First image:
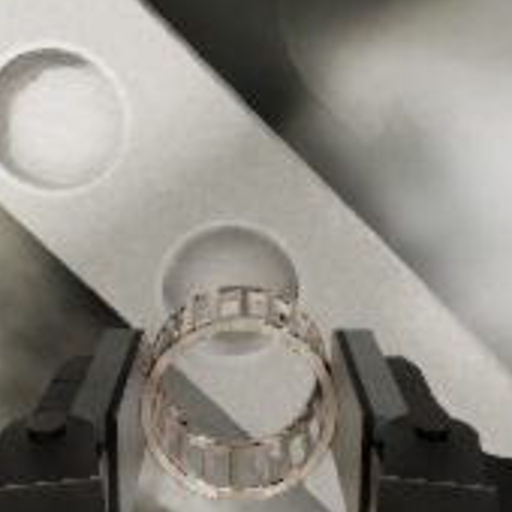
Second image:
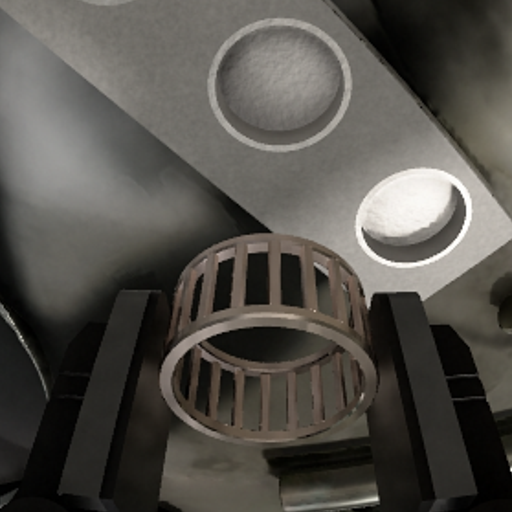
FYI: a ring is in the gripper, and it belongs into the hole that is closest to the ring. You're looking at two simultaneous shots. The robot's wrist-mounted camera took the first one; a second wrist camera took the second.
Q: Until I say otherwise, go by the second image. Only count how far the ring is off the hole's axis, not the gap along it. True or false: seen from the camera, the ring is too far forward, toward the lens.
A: False

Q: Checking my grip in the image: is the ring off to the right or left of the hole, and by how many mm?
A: Left, 4 mm

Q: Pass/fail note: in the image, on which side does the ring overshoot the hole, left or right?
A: Left
